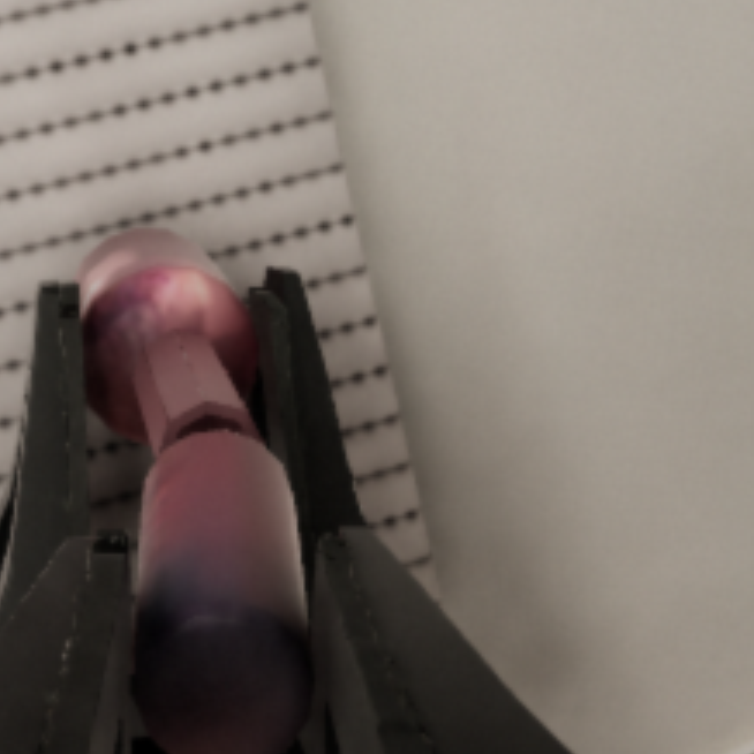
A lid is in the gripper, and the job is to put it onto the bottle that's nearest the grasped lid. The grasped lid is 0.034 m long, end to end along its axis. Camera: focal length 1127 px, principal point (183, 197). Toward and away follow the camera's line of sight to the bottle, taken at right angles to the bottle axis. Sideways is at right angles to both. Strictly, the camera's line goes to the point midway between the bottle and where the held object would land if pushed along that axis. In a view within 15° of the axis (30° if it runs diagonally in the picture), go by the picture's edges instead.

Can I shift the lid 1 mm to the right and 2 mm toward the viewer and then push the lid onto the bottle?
No. Swing the lid's rear end 9° to the right, pivoting on its leading end. Then make that move, and slide it straight on.

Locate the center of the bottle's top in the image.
(211, 454)

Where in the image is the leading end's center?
(217, 499)

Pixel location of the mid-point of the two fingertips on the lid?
(220, 591)

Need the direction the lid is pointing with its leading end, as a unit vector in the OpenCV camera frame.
[0.01, -0.19, 0.98]

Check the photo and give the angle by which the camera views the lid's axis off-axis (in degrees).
26°

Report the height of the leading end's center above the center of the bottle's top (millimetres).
6 mm

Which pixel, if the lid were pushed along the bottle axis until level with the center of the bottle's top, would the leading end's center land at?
(207, 476)

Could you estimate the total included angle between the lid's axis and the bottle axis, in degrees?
9°
